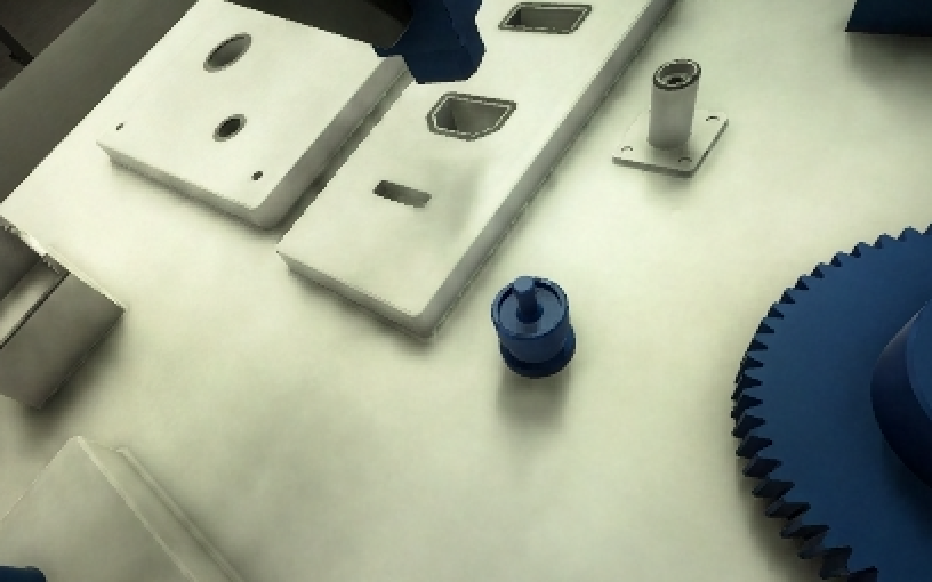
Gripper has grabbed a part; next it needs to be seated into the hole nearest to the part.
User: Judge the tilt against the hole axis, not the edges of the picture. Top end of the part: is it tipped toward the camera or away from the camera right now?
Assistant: toward
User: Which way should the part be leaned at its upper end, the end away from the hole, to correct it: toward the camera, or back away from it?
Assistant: Back away from it
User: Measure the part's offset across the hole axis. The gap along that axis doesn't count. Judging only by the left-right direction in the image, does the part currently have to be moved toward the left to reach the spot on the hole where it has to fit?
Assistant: No
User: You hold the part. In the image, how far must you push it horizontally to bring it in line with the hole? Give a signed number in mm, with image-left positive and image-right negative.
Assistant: -1.3 mm
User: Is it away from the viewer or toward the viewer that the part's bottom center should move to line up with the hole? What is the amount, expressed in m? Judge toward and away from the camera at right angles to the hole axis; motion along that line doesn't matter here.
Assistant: 0.0025 m away
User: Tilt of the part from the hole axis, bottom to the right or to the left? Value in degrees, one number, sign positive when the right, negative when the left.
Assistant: 8
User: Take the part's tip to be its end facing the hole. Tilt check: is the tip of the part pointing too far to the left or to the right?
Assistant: right
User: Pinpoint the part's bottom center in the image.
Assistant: [446, 68]
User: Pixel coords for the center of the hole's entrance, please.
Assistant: [465, 116]
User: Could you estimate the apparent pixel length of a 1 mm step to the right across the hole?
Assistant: 4.1
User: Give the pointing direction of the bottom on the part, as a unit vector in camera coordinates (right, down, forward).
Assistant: [0.47, 0.32, 0.82]
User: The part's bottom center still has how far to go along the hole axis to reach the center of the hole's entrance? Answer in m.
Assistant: 0.0153 m
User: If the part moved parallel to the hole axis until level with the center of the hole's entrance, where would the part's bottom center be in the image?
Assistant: [462, 124]
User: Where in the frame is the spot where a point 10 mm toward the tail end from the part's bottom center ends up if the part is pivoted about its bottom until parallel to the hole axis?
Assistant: [434, 24]
